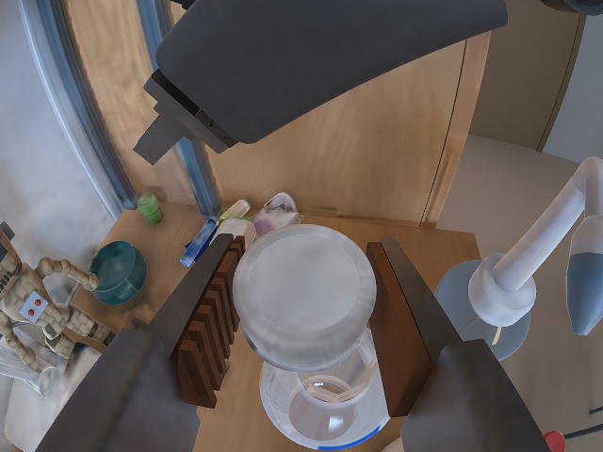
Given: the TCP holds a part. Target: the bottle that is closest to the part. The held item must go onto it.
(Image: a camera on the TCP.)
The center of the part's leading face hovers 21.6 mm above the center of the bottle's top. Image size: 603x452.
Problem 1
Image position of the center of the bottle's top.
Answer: (337,359)

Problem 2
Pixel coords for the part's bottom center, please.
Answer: (303,310)

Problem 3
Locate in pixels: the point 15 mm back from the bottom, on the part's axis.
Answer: (304,283)

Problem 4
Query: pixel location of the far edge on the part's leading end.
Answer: (309,257)

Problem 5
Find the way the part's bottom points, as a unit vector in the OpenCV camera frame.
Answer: [-0.01, 0.61, 0.79]

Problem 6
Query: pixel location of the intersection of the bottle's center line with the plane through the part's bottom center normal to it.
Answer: (344,334)

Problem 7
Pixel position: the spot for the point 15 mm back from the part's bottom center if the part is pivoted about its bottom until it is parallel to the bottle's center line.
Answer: (300,278)

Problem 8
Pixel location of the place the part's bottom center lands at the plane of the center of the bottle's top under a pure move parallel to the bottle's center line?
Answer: (305,340)

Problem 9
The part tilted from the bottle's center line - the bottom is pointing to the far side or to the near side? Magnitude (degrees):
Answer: Far side, 4°

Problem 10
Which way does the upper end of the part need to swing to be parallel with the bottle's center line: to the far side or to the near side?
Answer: Far side

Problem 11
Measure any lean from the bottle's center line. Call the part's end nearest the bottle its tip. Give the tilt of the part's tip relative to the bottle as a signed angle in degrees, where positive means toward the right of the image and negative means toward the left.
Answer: -3°

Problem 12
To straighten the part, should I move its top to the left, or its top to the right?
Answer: Top to the left

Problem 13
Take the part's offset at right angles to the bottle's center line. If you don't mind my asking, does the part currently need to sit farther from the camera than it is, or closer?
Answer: closer

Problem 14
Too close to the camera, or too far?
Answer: Too far.
